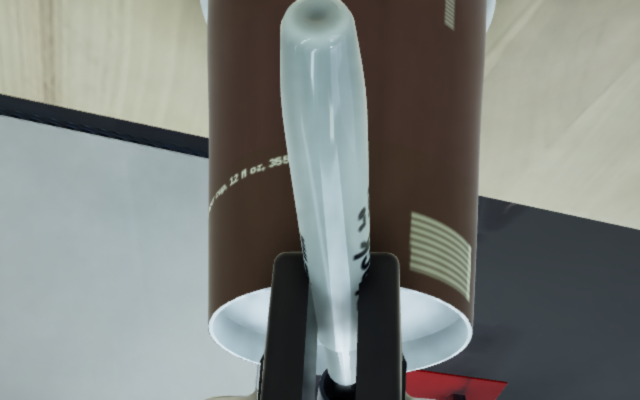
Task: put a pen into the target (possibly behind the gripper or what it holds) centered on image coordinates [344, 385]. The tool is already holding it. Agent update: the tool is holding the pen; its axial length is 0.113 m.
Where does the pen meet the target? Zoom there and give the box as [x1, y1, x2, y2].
[310, 290, 420, 400]
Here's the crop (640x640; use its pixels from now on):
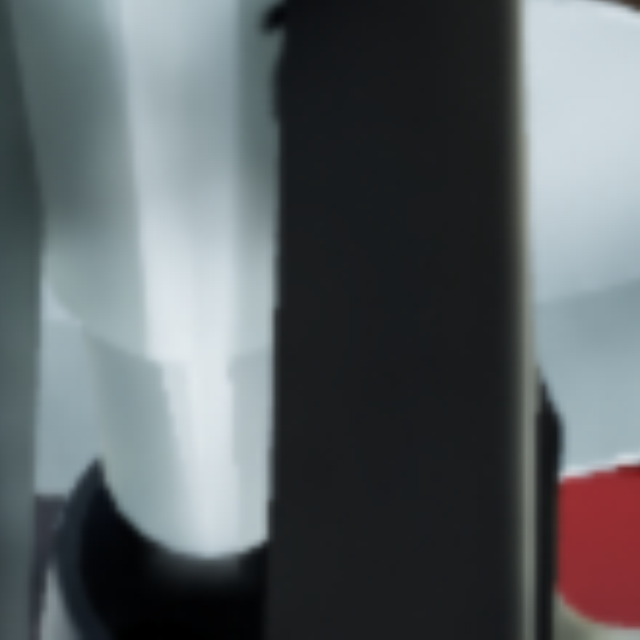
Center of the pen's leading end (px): [210, 448]
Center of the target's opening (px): [199, 554]
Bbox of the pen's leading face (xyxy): [100, 343, 319, 556]
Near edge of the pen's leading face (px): [187, 554]
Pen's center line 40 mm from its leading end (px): [177, 51]
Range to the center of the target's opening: 18.5 cm
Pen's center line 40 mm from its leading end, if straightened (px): [294, 54]
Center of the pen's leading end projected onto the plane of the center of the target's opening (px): [195, 516]
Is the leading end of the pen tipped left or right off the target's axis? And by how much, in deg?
Right, 5.4°
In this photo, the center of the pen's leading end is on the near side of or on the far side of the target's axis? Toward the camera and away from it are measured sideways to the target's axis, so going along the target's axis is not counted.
Far side
